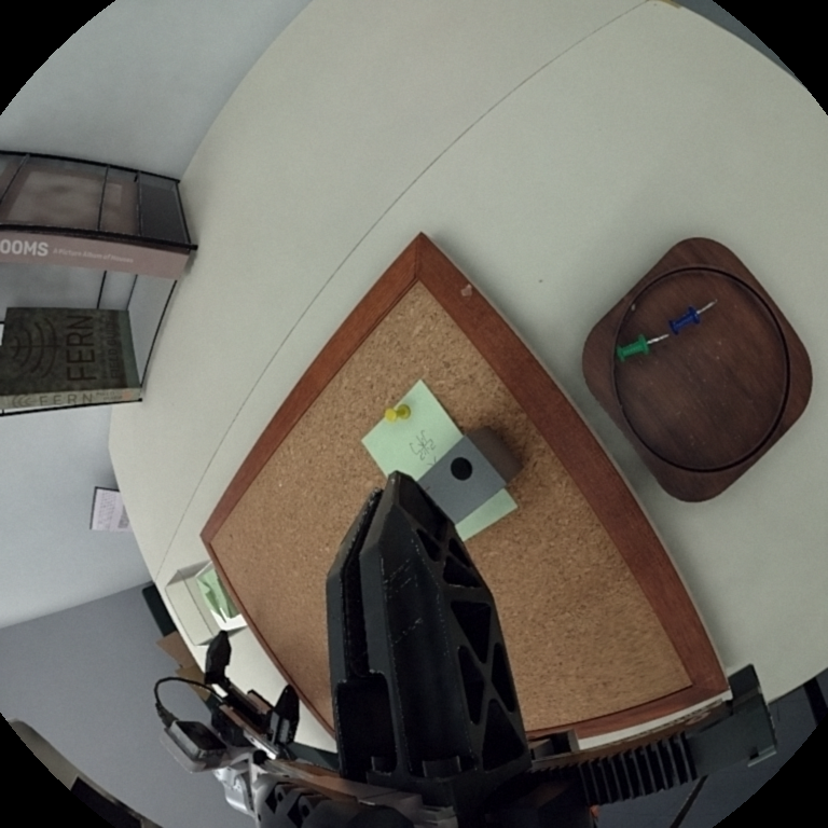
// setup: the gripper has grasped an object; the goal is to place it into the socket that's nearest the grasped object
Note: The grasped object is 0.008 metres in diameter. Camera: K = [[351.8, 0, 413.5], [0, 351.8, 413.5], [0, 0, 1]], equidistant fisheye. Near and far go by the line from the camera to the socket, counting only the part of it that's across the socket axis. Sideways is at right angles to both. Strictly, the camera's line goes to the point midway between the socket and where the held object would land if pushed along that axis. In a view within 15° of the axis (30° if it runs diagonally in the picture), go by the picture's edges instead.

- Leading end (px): [430, 486]
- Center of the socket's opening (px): [461, 468]
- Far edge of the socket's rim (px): [452, 474]
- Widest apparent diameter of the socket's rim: 24 px
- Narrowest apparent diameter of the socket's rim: 21 px
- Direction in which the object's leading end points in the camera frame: [0.52, -0.12, 0.84]
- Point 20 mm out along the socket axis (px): [437, 482]
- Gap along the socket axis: 29 mm
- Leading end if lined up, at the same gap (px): [425, 489]
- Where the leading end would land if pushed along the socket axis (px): [465, 466]

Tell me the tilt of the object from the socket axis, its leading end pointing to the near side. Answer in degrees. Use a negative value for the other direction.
+1

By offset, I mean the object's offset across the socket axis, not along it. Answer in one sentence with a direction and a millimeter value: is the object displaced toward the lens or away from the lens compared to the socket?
It is displaced 2 mm toward the lens.

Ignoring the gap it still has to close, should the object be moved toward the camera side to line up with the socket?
No
